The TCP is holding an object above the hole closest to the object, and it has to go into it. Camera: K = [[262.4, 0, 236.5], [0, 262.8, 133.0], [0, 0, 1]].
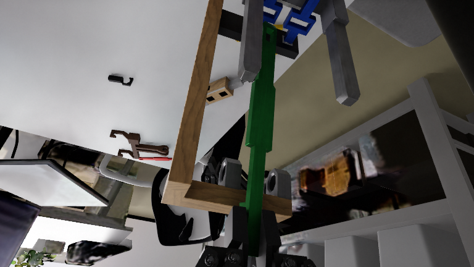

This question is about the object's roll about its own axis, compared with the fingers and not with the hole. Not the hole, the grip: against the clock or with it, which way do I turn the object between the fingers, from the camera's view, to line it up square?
against
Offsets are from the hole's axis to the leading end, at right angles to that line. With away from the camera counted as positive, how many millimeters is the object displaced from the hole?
-1.9 mm
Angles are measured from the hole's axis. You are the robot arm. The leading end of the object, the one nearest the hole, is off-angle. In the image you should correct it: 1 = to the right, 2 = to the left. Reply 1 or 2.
2
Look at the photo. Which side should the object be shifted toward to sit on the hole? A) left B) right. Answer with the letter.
A
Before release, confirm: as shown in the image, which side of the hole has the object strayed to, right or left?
Right
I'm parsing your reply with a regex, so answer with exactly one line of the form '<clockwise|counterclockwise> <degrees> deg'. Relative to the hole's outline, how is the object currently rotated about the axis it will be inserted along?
clockwise 10 deg
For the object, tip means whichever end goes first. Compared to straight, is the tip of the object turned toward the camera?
Yes
